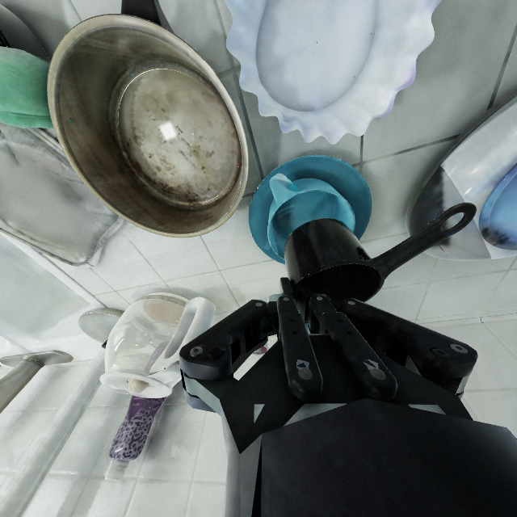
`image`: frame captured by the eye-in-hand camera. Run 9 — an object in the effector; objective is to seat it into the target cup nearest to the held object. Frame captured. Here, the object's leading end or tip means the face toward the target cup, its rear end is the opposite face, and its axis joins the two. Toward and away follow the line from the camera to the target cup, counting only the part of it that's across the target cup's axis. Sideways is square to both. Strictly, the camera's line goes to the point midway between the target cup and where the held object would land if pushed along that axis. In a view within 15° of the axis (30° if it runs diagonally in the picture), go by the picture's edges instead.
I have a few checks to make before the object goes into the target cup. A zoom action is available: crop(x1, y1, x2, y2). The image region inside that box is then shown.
crop(250, 170, 400, 320)
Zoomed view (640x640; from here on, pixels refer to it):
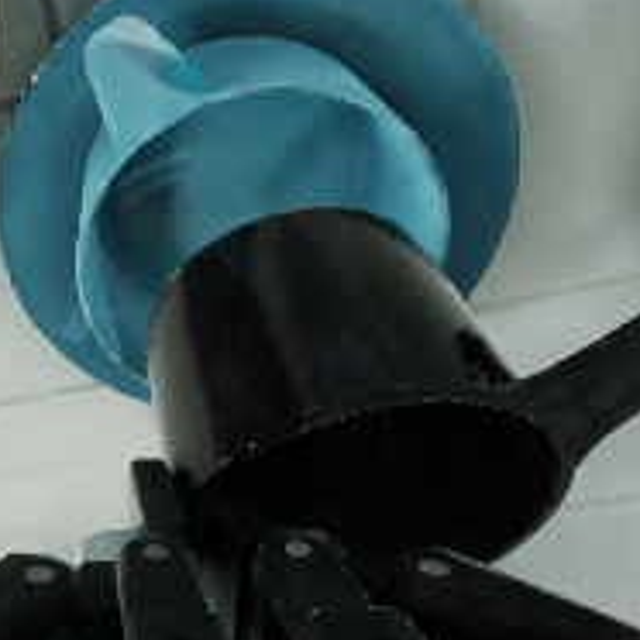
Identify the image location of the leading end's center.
[283, 318]
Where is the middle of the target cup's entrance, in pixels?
[258, 266]
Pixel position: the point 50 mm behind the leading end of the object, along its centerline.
[349, 481]
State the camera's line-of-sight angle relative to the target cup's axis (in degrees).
33°
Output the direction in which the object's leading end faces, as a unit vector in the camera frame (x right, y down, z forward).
[-0.07, -0.72, 0.69]
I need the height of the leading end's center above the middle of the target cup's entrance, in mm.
14.8 mm
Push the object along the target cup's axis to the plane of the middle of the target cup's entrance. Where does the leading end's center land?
[272, 286]
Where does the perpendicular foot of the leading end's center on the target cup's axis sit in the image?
[268, 297]
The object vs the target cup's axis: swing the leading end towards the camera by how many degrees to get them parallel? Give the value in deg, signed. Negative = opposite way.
-10
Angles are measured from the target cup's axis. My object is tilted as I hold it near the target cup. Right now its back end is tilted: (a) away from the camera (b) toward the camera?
a
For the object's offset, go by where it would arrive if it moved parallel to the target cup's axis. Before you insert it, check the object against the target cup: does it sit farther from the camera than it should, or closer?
Farther
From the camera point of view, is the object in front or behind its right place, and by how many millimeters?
Behind, 7.4 mm
